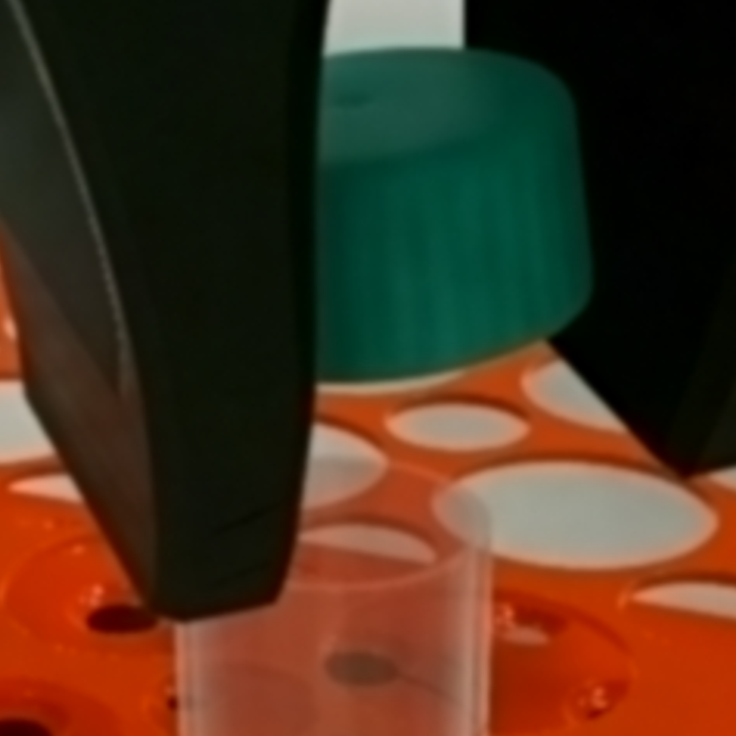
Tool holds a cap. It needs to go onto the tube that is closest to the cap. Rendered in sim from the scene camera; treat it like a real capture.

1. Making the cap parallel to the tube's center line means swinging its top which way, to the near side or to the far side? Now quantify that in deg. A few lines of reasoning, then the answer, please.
If it were straight, the cap would be seen about 69° from end-on
It's seen about 67° from end-on
Its top leans 69 - 67 = 2° to the near side, so its leading end points to the far side
Answer: Far side, 2°
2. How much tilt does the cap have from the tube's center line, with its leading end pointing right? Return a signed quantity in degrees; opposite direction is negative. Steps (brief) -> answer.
Leading end at (369, 299)
10 mm back along its center line: (354, 115)
If it were straight, that would be at (371, 113)
The difference has a component of 16.8 px left
At about 21.05 px/mm, that's 16.8 / 21.05 = 0.8 mm
Its top leans asin(0.8 / 10) = 5° that way, so its leading end points right
Answer: 5
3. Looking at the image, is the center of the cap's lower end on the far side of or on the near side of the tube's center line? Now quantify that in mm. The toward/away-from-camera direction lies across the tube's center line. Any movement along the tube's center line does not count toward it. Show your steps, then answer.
Leading end at (369, 299), tube at (329, 517)
Gap along the axis ≈ 13.5 mm
Pushed straight on, it lands at (367, 533)
Its miss has a component of 14.6 px to the near side
Scale that way ≈ 8.34 px/mm
Offset = 14.6 / 8.34 = 1.8 mm
Answer: Near side, 1.8 mm
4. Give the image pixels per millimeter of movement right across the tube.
19.0
